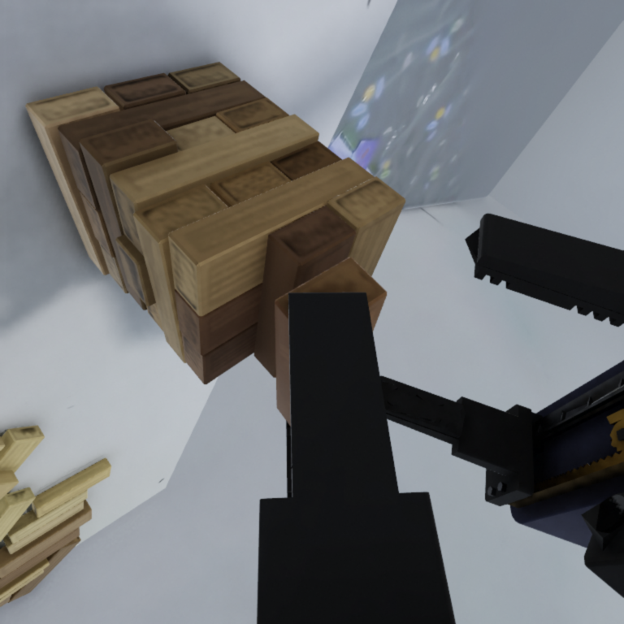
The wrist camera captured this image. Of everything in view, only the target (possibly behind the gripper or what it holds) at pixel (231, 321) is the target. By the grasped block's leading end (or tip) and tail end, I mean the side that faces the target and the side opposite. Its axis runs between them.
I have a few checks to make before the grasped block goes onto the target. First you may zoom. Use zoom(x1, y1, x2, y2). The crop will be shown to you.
zoom(130, 190, 410, 470)
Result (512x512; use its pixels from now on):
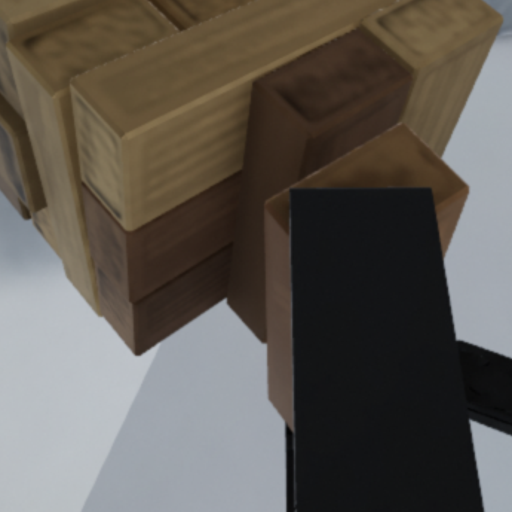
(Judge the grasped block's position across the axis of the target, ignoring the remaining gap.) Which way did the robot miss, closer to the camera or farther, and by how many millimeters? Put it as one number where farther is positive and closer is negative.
-3 mm
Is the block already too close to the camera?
Yes
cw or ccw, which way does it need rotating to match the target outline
cw
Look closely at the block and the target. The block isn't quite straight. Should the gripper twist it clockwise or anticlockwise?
clockwise
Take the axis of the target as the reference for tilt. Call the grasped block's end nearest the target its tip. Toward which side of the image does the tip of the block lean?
Right
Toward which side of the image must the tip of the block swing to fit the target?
Left
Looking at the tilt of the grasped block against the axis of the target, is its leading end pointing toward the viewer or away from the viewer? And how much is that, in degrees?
away, 4°
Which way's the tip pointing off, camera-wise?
Away from the camera.
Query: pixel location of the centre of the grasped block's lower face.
(321, 285)
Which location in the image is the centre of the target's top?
(185, 240)
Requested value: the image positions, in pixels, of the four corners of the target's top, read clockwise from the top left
(126, 236), (242, 169), (232, 243), (132, 307)
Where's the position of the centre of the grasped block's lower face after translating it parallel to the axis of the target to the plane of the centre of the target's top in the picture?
(230, 190)
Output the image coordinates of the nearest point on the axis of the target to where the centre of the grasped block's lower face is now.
(273, 337)
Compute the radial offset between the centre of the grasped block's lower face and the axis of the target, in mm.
11 mm
